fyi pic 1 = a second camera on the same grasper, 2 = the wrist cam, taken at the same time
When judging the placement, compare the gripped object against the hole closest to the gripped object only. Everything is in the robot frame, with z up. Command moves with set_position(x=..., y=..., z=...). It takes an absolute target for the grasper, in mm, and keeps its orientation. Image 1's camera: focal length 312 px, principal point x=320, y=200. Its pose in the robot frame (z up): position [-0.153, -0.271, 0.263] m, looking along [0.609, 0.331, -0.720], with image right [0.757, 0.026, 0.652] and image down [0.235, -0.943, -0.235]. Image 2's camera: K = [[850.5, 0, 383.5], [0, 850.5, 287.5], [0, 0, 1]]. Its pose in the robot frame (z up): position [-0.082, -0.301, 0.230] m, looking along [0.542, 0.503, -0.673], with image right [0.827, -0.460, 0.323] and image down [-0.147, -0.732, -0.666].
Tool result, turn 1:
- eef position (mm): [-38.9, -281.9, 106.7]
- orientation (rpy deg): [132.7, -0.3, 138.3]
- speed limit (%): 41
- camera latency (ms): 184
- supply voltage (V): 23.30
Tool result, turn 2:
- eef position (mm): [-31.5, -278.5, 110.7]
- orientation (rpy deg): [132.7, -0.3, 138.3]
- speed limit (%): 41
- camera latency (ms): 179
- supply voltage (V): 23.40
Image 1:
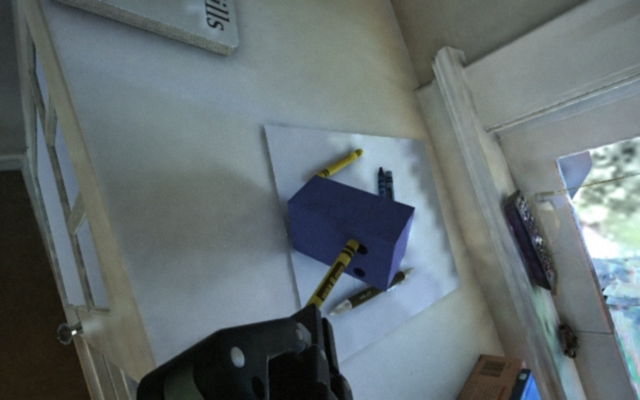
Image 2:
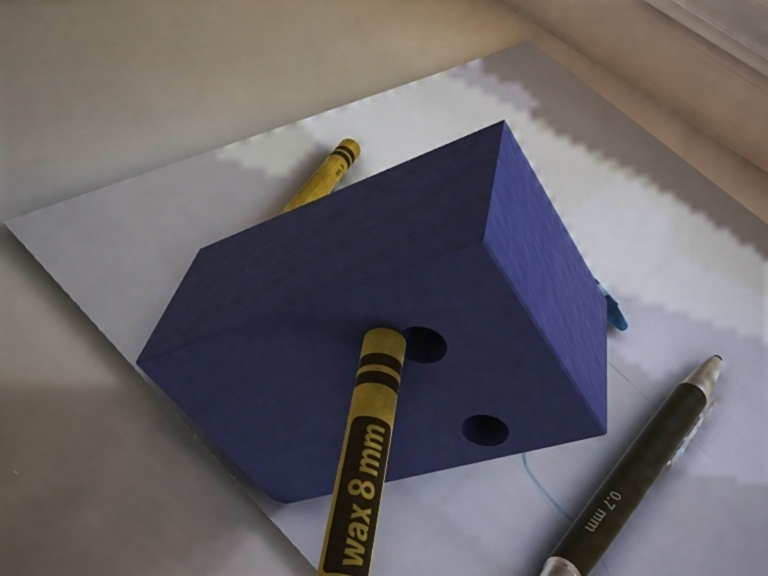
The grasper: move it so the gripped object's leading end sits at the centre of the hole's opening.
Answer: set_position(x=-25.9, y=-282.4, z=112.1)

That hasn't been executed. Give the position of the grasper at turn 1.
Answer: [-38.9, -281.9, 106.7]
